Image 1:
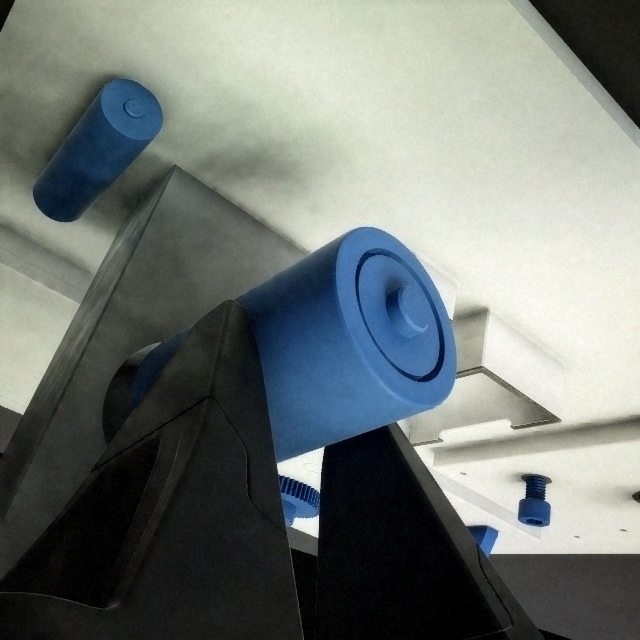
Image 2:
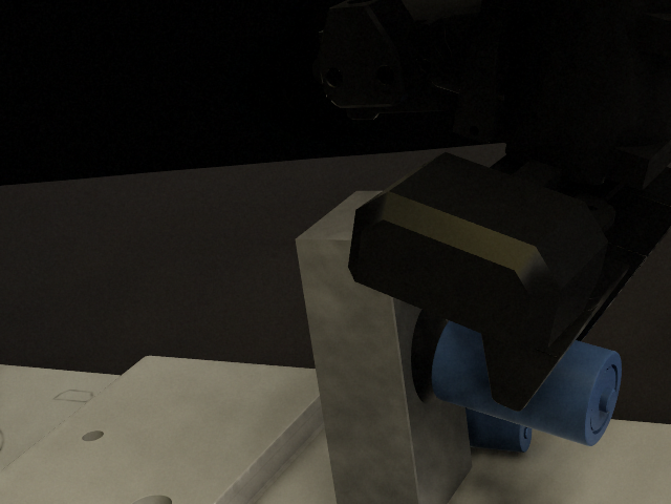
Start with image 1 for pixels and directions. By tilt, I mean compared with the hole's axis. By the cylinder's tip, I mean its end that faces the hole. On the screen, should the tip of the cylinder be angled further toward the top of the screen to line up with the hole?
Yes

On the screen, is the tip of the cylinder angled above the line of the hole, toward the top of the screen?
No

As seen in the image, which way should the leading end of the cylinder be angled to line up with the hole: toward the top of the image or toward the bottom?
top

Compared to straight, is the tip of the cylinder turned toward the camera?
Yes
